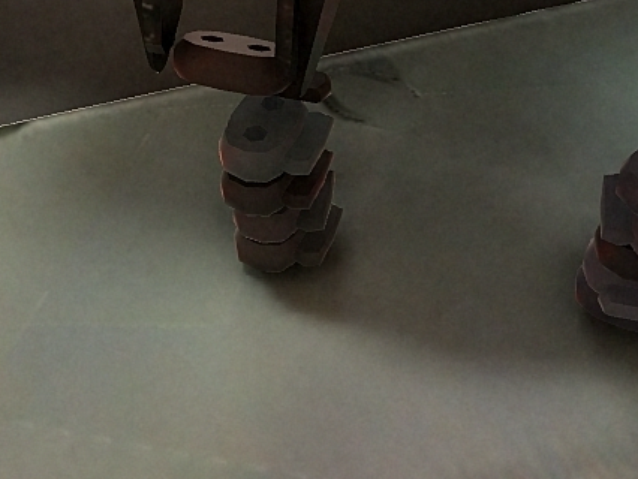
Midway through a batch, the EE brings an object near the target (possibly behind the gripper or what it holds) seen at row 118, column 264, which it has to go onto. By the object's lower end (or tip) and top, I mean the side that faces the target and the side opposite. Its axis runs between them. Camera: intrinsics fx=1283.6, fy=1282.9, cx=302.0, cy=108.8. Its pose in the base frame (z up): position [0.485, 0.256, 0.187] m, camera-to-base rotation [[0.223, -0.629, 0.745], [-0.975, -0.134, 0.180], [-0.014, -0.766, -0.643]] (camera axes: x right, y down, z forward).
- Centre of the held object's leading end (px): (231,81)
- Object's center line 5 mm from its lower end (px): (234,55)
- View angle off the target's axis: 50°
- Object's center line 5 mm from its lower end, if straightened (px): (230,59)
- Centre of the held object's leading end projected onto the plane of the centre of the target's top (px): (233,106)

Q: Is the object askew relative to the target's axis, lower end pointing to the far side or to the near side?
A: Near side

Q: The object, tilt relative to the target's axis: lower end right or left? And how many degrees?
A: 9° left

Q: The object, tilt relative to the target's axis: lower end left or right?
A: Left

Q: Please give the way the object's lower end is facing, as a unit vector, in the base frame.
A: [-0.39, 0.04, -0.92]

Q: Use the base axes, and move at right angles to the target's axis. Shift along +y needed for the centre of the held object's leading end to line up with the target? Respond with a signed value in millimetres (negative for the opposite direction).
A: -6

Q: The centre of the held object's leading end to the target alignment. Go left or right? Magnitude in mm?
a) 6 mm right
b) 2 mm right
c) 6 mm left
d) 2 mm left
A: a

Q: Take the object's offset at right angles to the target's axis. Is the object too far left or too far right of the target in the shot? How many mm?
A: Left, 6 mm

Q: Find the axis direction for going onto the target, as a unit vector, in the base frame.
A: [0.00, 0.00, -1.00]

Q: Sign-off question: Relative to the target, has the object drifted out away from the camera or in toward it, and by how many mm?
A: Out away from the camera, 4 mm

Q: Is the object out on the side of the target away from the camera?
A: Yes

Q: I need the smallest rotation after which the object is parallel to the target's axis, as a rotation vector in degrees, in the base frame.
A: [-2, -23, 0]
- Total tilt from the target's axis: 23°
